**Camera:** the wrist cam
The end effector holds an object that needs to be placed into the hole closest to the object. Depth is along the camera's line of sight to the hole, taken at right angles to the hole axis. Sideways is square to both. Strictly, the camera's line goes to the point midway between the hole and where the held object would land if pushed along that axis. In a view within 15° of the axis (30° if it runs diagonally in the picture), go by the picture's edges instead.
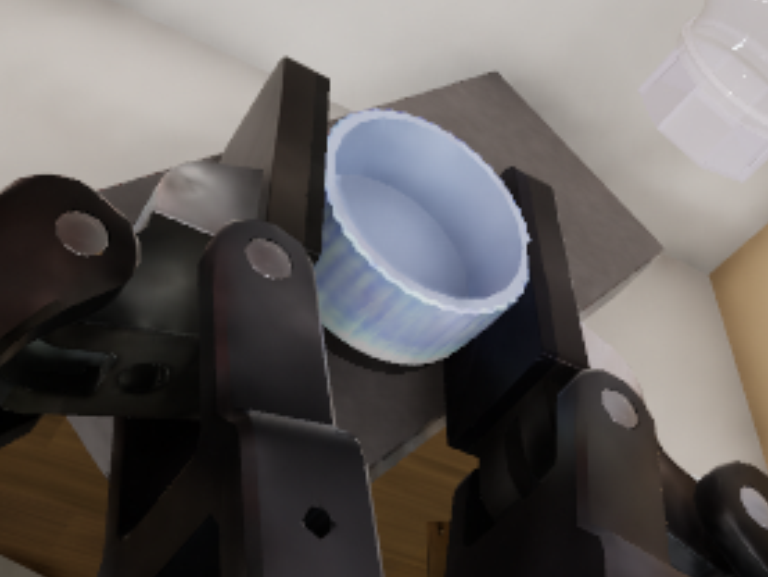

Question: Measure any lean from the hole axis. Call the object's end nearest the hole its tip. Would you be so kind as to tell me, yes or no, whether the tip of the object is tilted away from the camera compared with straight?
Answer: Yes
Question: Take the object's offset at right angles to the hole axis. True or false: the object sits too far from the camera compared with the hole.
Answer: False
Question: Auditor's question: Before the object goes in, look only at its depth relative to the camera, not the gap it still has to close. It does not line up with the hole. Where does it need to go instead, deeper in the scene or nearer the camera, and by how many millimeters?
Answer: Deeper in the scene, 13.9 mm
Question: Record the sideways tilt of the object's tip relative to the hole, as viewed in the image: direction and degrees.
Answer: Left, 2°
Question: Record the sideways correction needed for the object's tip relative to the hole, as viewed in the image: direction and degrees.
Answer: Right, 2°
